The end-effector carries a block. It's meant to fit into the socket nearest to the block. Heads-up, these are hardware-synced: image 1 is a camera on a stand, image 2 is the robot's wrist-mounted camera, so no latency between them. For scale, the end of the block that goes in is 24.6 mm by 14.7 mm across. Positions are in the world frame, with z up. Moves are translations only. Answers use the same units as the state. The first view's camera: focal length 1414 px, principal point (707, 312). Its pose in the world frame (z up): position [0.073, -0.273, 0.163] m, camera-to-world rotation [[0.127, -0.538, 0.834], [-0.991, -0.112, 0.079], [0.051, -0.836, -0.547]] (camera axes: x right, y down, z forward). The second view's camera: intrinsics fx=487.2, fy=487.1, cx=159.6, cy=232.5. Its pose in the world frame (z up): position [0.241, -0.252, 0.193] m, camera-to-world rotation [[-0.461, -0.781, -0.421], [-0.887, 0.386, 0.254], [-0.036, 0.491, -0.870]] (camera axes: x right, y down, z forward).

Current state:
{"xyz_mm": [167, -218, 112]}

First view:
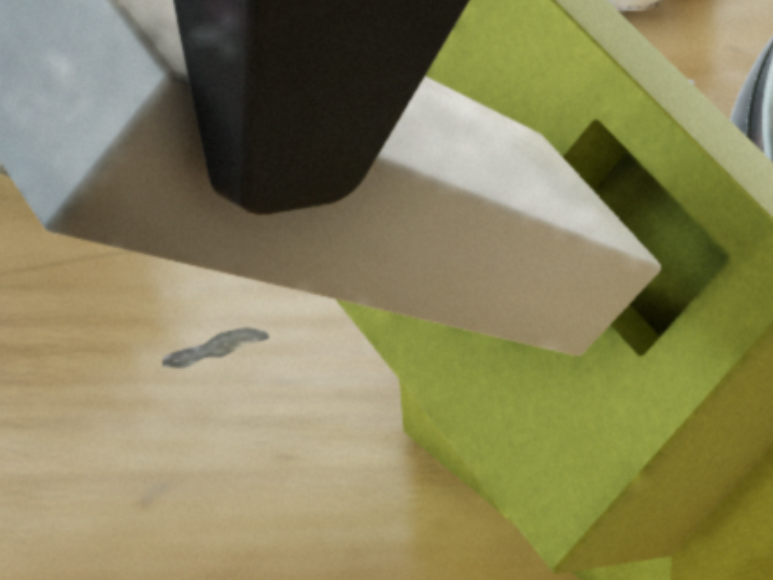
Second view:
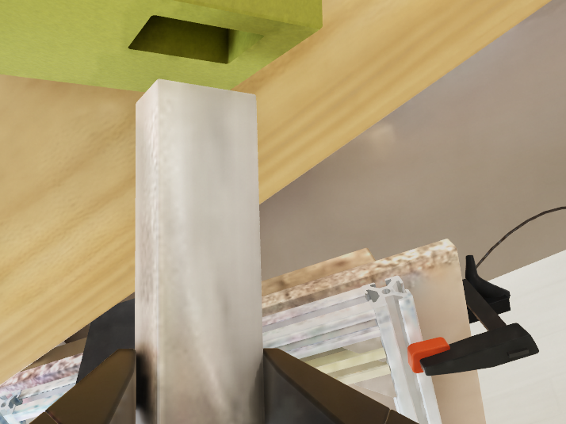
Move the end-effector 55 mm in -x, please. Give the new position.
[112, -218, 112]
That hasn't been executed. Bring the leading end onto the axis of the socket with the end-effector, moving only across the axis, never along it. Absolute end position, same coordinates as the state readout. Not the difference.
[168, -219, 114]
